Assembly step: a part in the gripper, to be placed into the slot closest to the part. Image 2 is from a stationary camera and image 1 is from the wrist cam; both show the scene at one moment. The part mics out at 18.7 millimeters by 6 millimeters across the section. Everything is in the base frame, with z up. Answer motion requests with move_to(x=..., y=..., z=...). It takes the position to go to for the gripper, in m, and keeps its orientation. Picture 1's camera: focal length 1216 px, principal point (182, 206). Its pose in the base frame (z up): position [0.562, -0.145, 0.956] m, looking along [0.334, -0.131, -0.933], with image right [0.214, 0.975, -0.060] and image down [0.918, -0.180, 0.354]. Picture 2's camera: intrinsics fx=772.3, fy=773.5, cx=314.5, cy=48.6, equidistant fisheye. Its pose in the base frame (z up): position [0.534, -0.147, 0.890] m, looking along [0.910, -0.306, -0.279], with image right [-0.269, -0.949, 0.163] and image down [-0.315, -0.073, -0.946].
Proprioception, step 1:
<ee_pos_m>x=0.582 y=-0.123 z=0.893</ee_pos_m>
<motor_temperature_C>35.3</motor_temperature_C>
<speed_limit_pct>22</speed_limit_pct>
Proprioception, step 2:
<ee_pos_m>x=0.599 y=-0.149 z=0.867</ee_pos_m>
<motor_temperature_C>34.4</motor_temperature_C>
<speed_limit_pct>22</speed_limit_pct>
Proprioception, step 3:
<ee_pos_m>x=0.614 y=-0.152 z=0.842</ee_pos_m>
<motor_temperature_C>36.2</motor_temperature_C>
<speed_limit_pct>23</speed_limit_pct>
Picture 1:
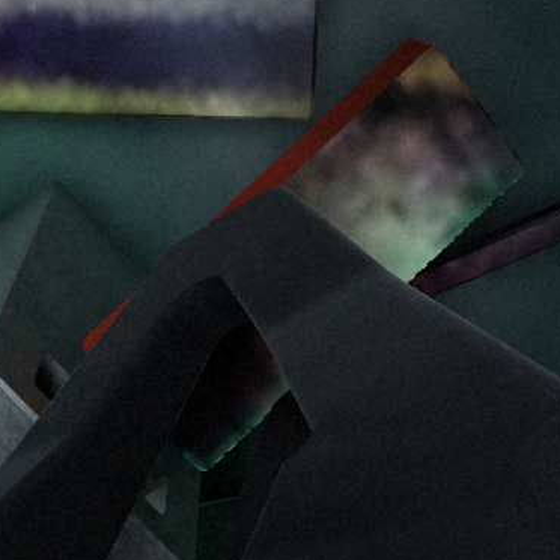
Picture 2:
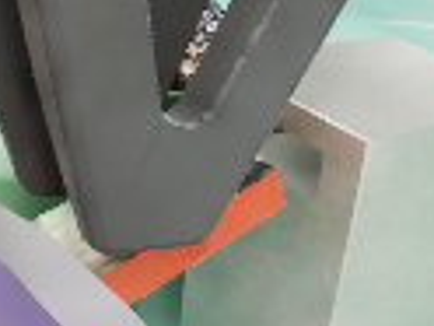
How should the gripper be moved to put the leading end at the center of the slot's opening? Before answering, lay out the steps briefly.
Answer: Now at x=0.614 y=-0.152 z=0.842
Move by x=0.000 y=-0.004 z=0.003
x: 0.614 + 0.000 = 0.614
y: -0.152 - 0.004 = -0.156
z: 0.842 + 0.003 = 0.845
=> move_to(x=0.614, y=-0.156, z=0.845)
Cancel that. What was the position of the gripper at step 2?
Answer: x=0.599 y=-0.149 z=0.867
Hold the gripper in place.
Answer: move_to(x=0.614, y=-0.152, z=0.842)
